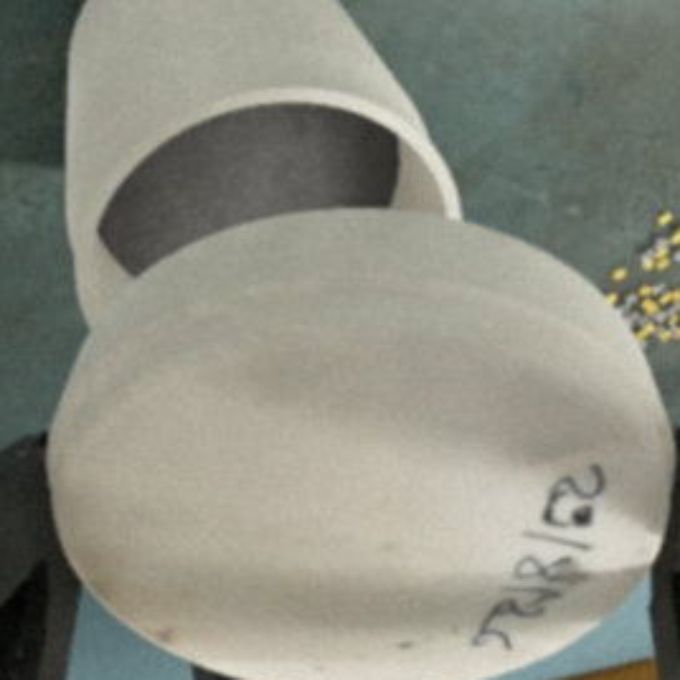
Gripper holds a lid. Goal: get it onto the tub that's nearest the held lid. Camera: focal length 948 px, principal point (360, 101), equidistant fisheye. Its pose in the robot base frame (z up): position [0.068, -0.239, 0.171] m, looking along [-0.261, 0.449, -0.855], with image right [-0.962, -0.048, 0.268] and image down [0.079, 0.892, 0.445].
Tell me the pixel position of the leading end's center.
(361, 444)
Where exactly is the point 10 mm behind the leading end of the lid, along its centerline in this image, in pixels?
(360, 517)
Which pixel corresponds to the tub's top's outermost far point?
(321, 396)
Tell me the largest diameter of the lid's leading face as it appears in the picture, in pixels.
576
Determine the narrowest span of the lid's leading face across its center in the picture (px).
394
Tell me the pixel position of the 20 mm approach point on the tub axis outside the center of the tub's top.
(307, 366)
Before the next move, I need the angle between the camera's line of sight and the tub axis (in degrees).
38
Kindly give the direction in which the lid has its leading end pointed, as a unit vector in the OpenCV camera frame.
[0.01, -0.46, 0.89]
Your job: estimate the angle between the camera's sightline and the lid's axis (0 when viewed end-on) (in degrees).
48
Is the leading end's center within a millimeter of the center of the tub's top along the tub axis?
no
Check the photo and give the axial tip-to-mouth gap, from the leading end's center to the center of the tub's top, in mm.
33.6
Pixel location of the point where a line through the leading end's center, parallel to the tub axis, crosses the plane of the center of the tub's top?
(293, 263)
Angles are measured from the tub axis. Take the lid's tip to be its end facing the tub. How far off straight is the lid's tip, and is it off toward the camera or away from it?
4°, away from the camera
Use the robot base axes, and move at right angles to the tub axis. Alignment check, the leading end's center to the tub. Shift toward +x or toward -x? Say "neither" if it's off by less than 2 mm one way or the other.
+x
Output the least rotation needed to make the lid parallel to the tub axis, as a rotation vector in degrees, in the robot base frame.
[0, -16, 0]
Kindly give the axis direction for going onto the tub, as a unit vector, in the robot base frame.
[0.00, 0.00, -1.00]
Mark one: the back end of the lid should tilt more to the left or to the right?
right
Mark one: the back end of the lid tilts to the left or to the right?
left
